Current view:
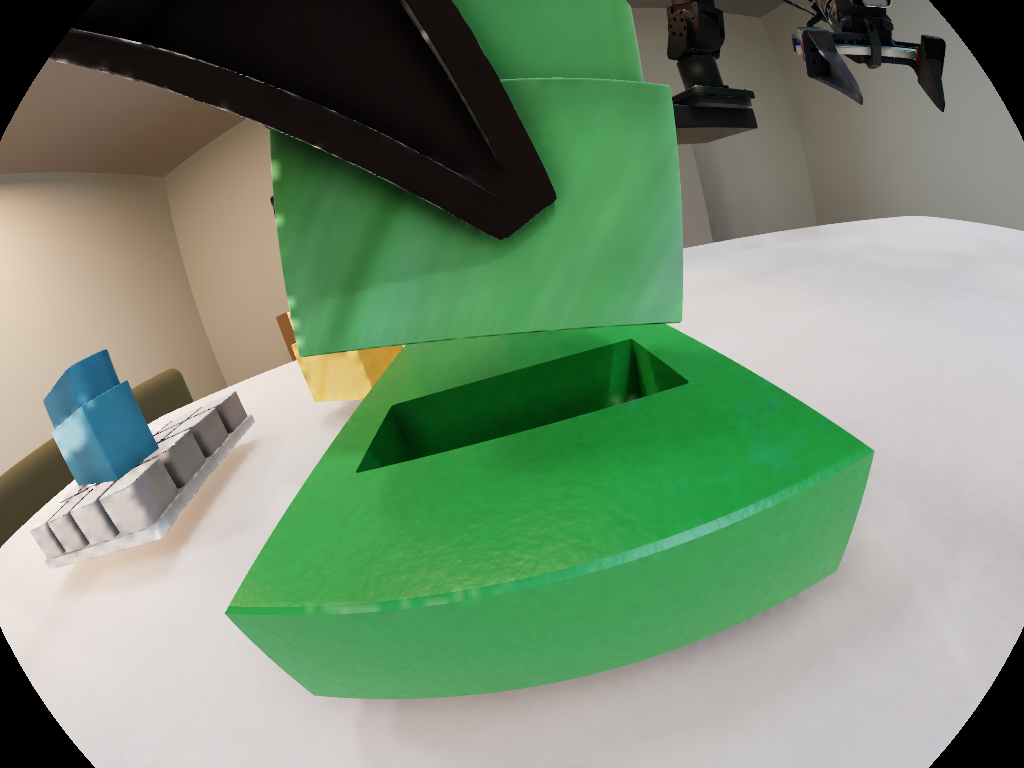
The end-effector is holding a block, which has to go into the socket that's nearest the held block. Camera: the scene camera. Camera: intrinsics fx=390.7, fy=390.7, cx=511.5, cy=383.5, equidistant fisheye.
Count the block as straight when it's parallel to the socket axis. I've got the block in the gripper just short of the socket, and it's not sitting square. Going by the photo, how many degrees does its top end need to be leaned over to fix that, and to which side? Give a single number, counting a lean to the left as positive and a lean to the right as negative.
11°

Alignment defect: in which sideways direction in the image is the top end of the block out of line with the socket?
Right

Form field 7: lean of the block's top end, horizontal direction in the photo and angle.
Right, 11°

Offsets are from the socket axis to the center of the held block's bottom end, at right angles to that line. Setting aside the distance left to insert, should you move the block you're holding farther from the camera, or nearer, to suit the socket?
Farther

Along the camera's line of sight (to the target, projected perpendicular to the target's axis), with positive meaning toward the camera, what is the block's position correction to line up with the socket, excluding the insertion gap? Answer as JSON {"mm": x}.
{"mm": -3.3}
